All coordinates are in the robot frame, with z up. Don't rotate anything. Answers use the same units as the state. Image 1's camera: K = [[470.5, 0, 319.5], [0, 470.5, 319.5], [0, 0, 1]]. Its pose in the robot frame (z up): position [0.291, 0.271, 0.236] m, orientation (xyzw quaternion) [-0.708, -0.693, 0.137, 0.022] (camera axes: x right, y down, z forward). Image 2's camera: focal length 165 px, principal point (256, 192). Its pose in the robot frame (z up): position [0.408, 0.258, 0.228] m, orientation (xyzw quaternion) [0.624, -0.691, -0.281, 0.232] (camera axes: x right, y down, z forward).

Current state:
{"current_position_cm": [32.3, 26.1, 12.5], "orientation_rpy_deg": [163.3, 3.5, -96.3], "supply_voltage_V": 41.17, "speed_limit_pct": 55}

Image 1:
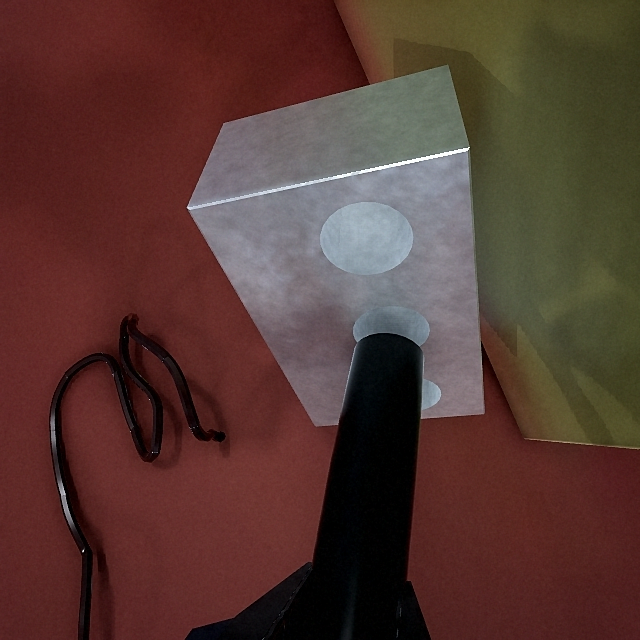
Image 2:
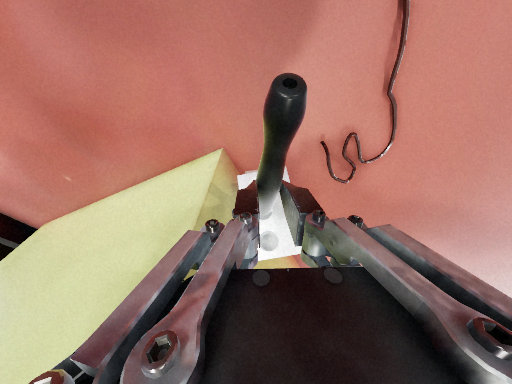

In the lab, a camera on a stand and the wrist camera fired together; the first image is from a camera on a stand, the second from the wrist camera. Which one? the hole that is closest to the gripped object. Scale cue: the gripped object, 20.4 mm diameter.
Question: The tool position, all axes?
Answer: [32.3, 26.1, 12.5]
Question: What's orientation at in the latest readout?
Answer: [163.3, 3.5, -96.3]
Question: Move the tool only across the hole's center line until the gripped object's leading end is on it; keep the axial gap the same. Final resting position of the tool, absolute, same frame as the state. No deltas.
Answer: [32.2, 26.2, 12.8]
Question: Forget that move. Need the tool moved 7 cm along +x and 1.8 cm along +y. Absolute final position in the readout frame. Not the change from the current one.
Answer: [39.3, 27.9, 12.5]
